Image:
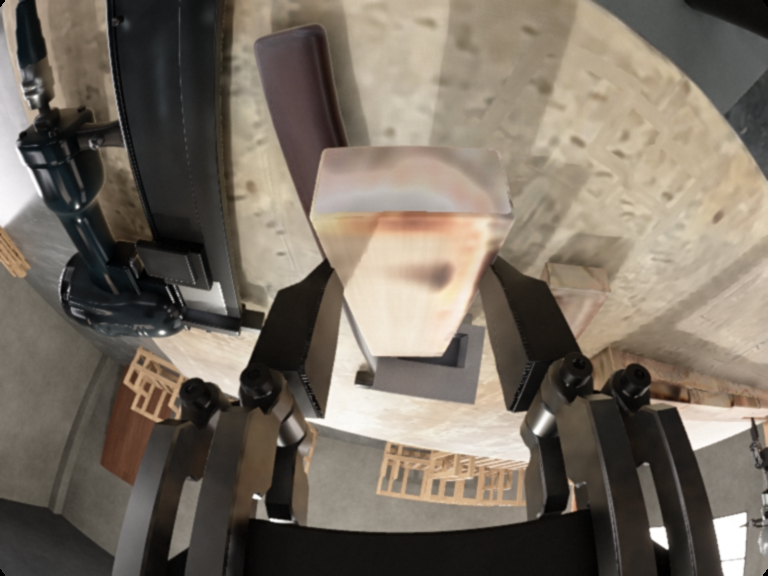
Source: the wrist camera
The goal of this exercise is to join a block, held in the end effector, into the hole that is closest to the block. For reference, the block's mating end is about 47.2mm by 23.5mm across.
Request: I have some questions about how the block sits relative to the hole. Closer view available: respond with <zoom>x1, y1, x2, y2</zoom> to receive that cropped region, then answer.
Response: <zoom>300, 200, 530, 430</zoom>
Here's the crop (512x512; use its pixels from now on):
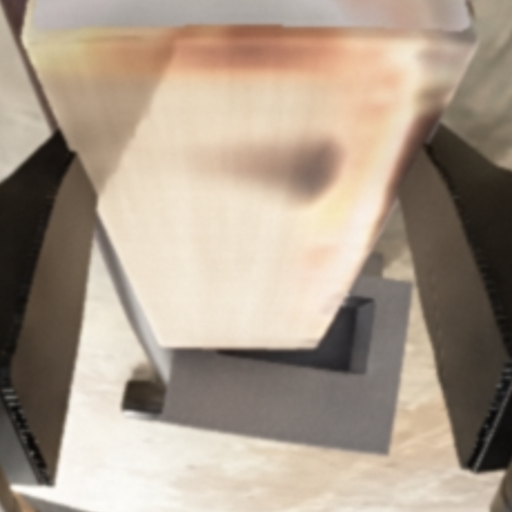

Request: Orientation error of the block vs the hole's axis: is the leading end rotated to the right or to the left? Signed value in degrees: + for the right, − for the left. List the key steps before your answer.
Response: Leading end at [238, 310]
50 mm back along its center line: [240, 260]
If it were straight, that would be at [238, 296]
The difference has a component of 2.9 px to the right
At about 4.24 px/mm, that's 2.9 / 4.24 = 0.7 mm
Its back end leans asin(0.7 / 50) = 1° that way, so its leading end points to the left
Answer: -1

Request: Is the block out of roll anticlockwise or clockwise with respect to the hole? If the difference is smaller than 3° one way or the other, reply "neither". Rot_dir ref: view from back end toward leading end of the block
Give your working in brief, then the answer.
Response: Across its leading end, its midline runs from [160, 309] to [316, 310]
Matched to the hole, that would run from [162, 298] to [315, 322]
So it's rolled about 9° anticlockwise
Answer: anticlockwise

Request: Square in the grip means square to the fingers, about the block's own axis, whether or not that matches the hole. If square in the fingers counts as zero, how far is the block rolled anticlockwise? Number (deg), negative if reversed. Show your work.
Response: Across its leading end, its midline runs from [160, 309] to [316, 310]
Square in the fingers, that would run from [160, 312] to [316, 308]
So it's rolled about 2° clockwise
Answer: -2

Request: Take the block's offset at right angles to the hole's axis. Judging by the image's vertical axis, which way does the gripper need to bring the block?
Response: Down

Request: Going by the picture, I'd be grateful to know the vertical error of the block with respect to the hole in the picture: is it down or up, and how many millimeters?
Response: Up, 4.8 mm

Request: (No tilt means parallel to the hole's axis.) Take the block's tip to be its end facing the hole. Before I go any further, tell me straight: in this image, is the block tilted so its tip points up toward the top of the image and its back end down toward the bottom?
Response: No

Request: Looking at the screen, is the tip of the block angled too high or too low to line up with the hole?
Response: Too low
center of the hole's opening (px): [296, 326]
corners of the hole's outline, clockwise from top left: [225, 276], [376, 298], [365, 375], [213, 353]
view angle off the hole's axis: 5°
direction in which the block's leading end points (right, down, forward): [0.06, 0.39, 0.92]
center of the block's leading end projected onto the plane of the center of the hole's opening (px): [238, 312]
